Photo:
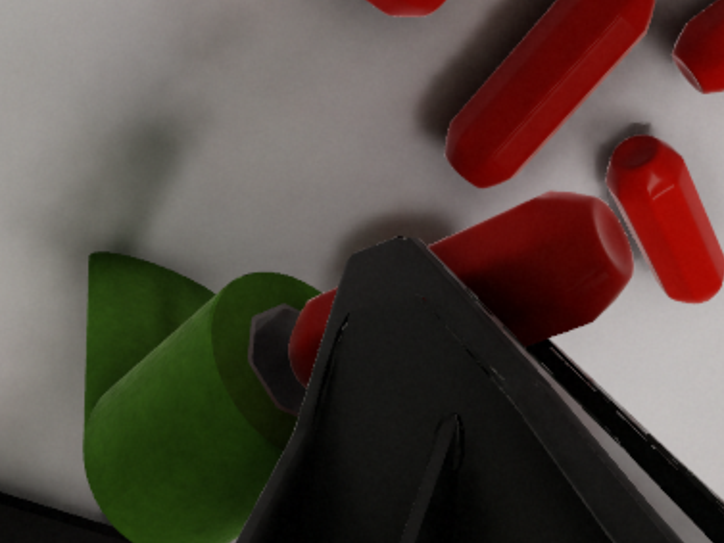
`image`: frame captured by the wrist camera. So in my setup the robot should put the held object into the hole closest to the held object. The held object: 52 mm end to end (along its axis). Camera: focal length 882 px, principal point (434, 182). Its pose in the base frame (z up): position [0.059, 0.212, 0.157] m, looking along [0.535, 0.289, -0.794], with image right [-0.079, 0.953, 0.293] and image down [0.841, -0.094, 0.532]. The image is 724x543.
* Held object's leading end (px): (313, 359)
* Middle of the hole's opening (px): (302, 362)
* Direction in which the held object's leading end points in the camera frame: [-0.79, 0.39, 0.48]
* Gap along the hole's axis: 2.0 mm
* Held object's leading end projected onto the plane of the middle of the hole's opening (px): (305, 365)
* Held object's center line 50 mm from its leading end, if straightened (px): (558, 171)
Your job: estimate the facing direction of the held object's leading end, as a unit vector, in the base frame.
[0.65, -0.65, -0.40]
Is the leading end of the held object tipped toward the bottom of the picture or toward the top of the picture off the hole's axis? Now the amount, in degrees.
Up, 12 deg
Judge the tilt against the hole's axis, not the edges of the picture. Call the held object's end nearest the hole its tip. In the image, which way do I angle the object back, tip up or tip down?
Tip down
